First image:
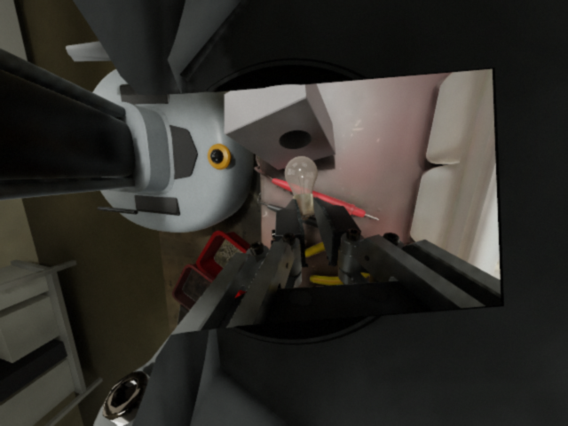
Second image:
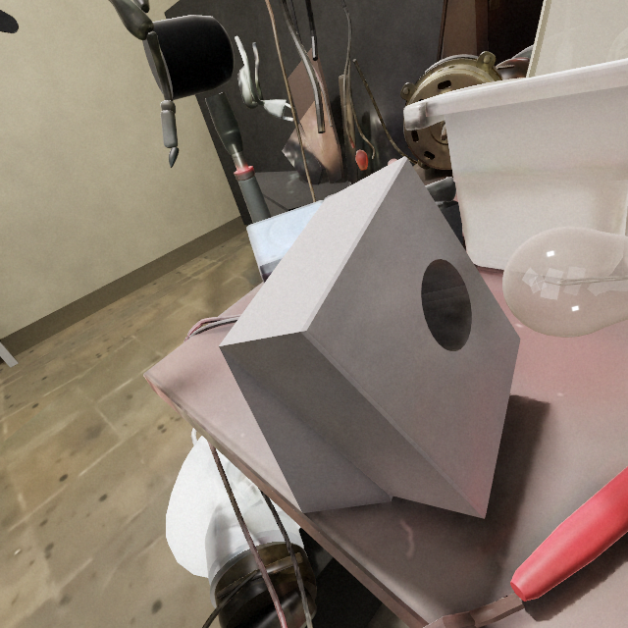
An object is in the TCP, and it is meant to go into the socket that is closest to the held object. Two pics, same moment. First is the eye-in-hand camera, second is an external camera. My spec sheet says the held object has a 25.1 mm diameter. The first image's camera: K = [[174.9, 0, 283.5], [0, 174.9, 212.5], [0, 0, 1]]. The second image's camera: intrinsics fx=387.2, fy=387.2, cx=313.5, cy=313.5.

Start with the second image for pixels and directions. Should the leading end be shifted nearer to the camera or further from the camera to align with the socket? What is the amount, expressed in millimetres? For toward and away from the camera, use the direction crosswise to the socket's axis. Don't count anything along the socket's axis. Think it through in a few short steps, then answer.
The second image: leading end at x=504, y=286, socket at x=448, y=304
The first image: leading end at x=299, y=157, socket at x=295, y=140
Let g be the gap along the axis, d the offset away from the second image's camera, and s the offset downward in the second image
s ≈ -1.9 mm
In the second image it looks 14.0 mm out along the axis: 0.88 g + 0.48 d = 14.0
In the first image it looks 2.4 mm across the axis (right is positive): 0.95 d - 0.32 s = 2.4
Solving: g = 14.9 mm, d = 1.9 mm
So: nearer, 1.9 mm
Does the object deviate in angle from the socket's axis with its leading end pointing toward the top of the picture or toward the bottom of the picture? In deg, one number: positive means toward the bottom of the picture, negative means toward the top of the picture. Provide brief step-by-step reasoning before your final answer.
Leading end at x=504, y=286
20 mm back along its center line: x=603, y=279
If it were straight, that would be at x=600, y=268
The difference has a component of 11.4 px toward the bottom of the picture
At about 4.68 px/mm, that's 11.4 / 4.68 = 2.4 mm
Its back end leans asin(2.4 / 20) = 7° that way, so its leading end points toward the top of the picture
So: -7
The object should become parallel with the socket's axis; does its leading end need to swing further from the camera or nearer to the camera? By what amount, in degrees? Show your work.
Leading end at x=504, y=286
20 mm back along its center line: x=603, y=279
If it were straight, that would be at x=600, y=268
The difference has a component of 1.4 px further from the camera
At about 1.12 px/mm, that's 1.4 / 1.12 = 1.2 mm
Its back end leans asin(1.2 / 20) = 3° that way, so its leading end points nearer to the camera
So: further, 3°
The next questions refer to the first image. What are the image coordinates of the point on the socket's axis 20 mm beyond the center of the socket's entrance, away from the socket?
x=296, y=164
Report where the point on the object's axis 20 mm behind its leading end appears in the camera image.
x=301, y=183
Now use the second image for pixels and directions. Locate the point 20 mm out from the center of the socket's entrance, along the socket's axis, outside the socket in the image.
x=524, y=290
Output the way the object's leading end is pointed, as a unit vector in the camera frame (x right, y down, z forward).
[-0.72, 0.03, 0.70]
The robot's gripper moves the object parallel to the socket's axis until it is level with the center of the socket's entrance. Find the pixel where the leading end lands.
x=450, y=297
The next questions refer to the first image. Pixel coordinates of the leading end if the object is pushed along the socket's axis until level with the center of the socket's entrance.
x=298, y=139
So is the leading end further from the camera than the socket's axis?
no
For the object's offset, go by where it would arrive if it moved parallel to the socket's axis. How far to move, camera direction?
1.1 mm away from the camera.
